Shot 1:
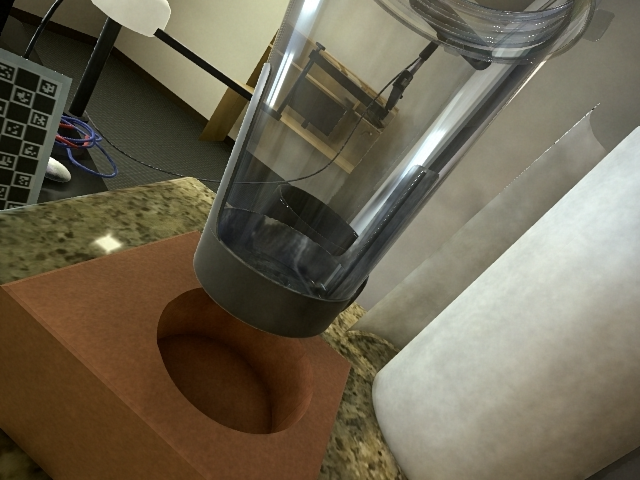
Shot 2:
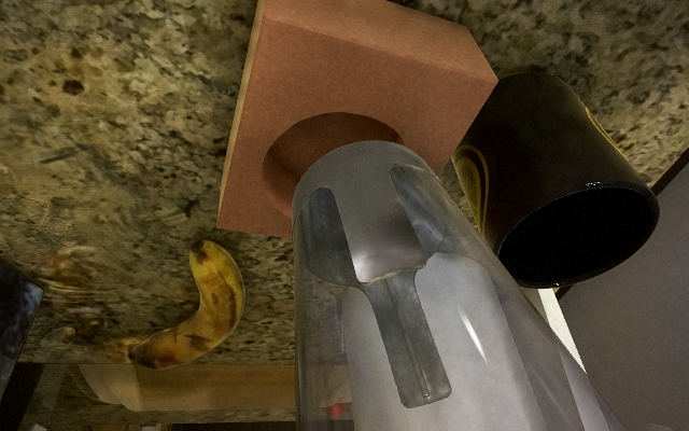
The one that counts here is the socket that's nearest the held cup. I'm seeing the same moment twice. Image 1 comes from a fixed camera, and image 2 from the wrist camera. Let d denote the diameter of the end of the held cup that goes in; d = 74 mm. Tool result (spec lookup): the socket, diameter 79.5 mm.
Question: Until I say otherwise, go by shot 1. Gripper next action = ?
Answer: Tilt the held cup's back end 8° right and 3° toward the camera, pivoting on its leading end. Shift the held cup 10.4 mm right and 7.7 mm toward the camera. Then guide it straight in.
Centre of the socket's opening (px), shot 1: (244, 348)
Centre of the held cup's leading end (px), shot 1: (264, 288)
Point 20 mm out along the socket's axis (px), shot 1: (267, 320)
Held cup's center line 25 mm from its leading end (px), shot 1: (289, 244)
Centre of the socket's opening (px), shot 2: (337, 176)
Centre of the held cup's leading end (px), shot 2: (363, 200)
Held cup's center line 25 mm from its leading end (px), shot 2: (375, 235)
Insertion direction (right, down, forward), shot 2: [-0.10, -0.73, 0.68]
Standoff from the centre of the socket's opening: 27.0 mm
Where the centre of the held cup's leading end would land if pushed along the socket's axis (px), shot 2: (356, 163)
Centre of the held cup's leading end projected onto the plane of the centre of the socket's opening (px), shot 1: (234, 326)
